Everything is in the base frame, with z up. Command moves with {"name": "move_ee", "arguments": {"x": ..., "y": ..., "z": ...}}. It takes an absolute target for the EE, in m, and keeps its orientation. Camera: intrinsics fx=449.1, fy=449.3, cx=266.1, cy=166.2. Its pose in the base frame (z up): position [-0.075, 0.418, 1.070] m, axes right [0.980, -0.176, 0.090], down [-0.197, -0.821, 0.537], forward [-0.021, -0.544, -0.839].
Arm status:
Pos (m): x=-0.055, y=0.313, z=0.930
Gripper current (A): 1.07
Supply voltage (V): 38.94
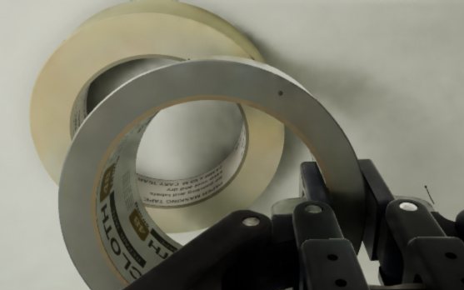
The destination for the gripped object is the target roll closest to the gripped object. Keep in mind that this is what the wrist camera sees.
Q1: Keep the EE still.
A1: {"name": "move_ee", "arguments": {"x": -0.055, "y": 0.313, "z": 0.930}}
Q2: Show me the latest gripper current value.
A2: 1.07 A
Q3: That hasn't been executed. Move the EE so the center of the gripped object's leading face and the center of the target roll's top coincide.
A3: {"name": "move_ee", "arguments": {"x": -0.082, "y": 0.324, "z": 0.907}}
